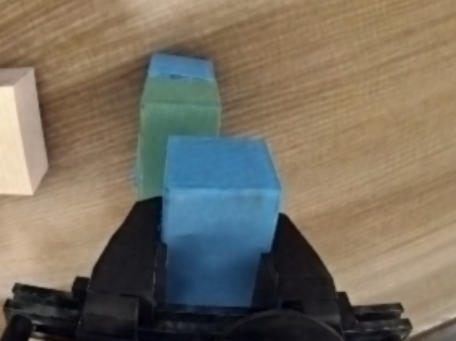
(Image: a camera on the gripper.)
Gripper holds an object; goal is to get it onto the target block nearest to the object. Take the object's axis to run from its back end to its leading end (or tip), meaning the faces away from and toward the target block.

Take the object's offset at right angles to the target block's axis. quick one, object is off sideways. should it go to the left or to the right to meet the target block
to the left
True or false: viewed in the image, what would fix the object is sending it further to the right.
False
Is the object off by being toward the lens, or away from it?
Toward the lens, 2.6 mm.
